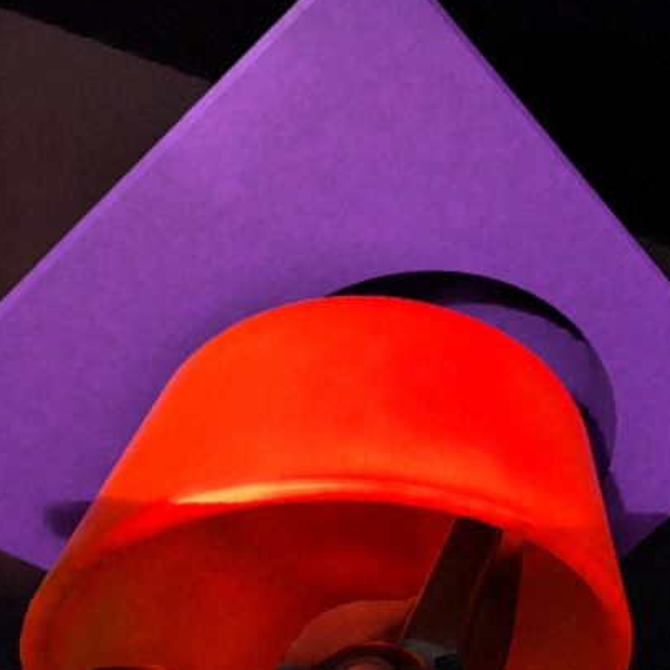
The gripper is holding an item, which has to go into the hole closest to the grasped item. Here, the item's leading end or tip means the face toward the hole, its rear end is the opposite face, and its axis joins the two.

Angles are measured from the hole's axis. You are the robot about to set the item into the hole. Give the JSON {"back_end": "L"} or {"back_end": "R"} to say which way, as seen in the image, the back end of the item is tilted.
{"back_end": "L"}
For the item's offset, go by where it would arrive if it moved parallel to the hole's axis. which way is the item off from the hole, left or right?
left
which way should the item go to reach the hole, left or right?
right
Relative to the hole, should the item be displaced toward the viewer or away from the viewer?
Away from the viewer
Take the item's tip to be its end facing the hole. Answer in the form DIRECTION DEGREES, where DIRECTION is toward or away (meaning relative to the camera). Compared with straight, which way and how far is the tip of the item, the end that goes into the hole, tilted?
toward 10
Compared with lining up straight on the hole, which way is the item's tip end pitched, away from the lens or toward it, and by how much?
Toward the lens, 10°
